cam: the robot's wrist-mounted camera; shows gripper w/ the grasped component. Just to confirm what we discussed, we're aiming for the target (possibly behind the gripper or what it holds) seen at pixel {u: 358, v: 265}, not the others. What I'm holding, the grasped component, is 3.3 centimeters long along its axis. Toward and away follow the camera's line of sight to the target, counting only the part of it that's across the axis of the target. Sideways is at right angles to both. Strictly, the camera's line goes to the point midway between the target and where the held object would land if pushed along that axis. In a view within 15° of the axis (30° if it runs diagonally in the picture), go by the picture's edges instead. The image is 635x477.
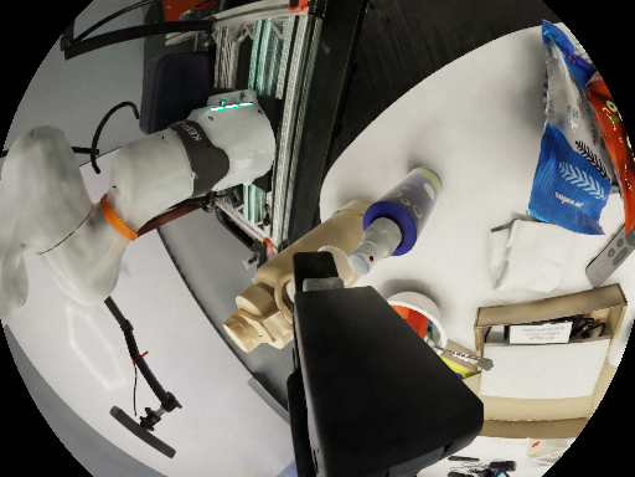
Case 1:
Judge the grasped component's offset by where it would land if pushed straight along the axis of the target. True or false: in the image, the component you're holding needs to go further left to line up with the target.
False
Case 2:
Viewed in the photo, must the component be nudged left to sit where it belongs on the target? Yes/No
No
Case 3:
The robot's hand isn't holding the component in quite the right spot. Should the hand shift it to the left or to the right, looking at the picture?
It should shift it to the right.
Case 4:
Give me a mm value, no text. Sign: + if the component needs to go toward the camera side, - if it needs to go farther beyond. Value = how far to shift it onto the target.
-3.8
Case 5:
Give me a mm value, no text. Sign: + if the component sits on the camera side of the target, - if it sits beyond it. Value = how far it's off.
3.8
